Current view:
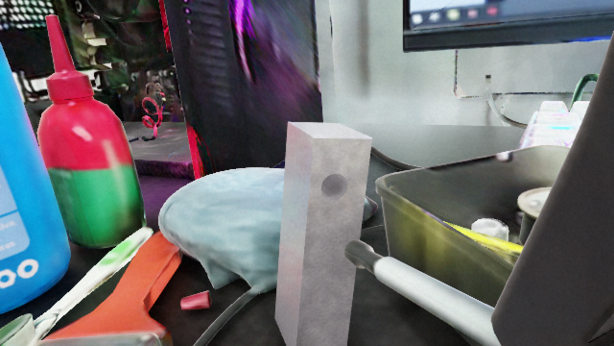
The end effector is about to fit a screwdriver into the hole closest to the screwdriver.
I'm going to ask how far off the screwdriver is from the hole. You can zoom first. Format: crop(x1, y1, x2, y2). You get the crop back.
crop(240, 110, 450, 320)
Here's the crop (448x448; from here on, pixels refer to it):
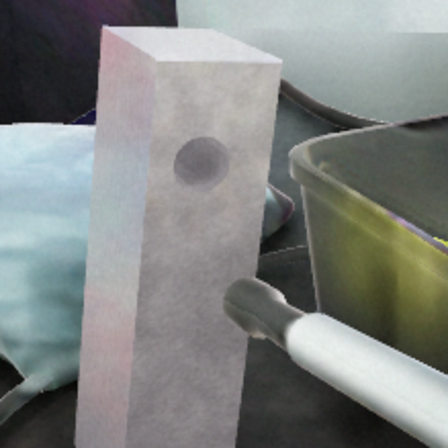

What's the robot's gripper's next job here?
Swing the screwdriver's back end 4.6 deg left and 9.5 deg down in the image, pivoting on its leading end. Shift the screwdriver 4.8 mm right and 8.1 mm up in the image. Then slide it straight in.
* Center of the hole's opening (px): (201, 165)
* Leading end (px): (243, 300)
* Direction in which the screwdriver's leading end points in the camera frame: [-0.39, -0.11, 0.91]
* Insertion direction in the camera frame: [-0.32, -0.28, 0.91]
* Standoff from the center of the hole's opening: 25.0 mm
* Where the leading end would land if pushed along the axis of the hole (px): (169, 222)
